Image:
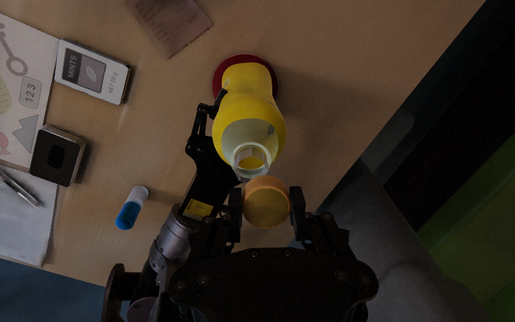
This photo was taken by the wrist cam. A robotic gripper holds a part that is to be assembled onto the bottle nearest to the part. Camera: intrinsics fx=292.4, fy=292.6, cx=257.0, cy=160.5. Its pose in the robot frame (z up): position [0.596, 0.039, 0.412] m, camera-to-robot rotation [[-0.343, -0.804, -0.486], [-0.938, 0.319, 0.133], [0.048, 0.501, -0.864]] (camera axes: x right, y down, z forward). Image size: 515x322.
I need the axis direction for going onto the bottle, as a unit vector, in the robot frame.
[0.00, 0.00, -1.00]
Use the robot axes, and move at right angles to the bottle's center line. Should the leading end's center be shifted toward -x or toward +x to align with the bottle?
+x
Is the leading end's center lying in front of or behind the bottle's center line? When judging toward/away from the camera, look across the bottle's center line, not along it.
behind
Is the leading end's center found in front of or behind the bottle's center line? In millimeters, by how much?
5 mm behind
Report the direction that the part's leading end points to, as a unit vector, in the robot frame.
[-0.18, 0.04, -0.98]
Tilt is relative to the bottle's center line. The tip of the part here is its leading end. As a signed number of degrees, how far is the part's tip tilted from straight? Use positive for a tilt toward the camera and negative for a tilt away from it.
-11°
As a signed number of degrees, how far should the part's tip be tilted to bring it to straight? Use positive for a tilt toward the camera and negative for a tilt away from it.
+11°
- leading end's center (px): (265, 196)
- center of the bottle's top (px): (251, 170)
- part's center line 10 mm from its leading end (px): (265, 203)
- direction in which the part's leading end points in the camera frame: [-0.02, -0.34, 0.94]
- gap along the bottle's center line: 26 mm
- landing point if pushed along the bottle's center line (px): (262, 175)
